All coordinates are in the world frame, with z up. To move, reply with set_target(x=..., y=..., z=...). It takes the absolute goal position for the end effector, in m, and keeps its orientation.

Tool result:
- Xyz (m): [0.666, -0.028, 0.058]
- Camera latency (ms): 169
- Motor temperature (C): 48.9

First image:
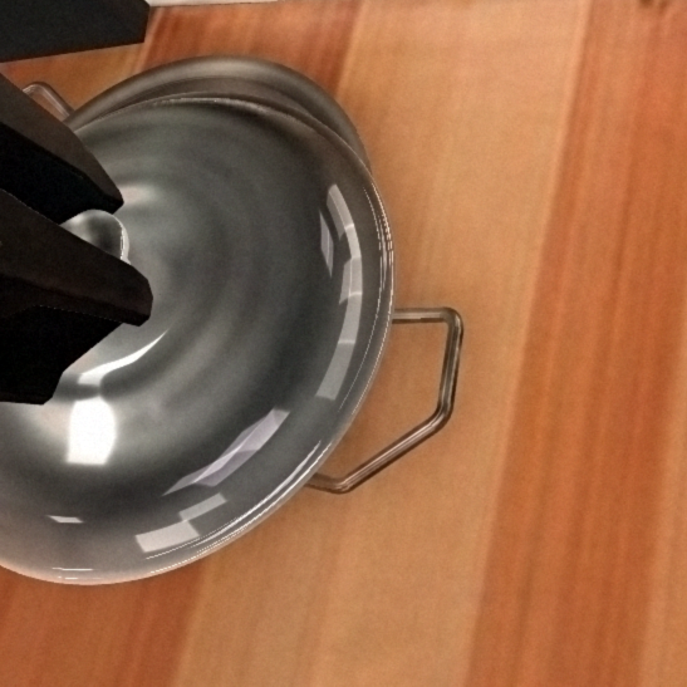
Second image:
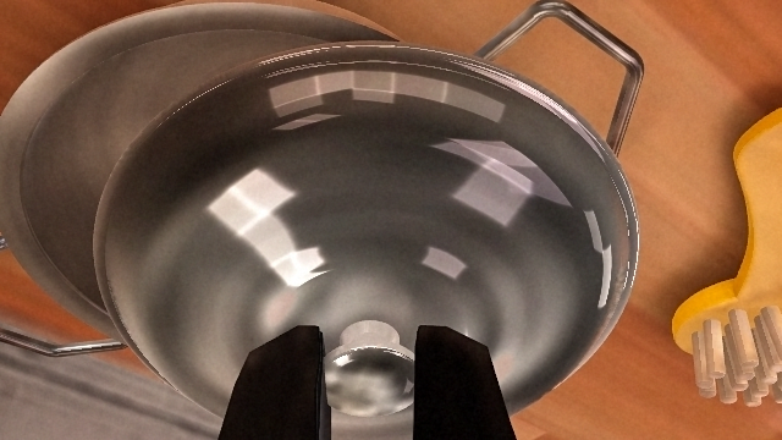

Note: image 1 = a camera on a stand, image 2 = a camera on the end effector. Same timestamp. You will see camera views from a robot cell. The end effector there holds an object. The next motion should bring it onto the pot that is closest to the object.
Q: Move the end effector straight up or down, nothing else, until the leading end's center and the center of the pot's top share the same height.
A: set_target(x=0.666, y=-0.028, z=0.045)
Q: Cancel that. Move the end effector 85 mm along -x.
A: set_target(x=0.581, y=-0.028, z=0.058)
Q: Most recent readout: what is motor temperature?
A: 48.9 C
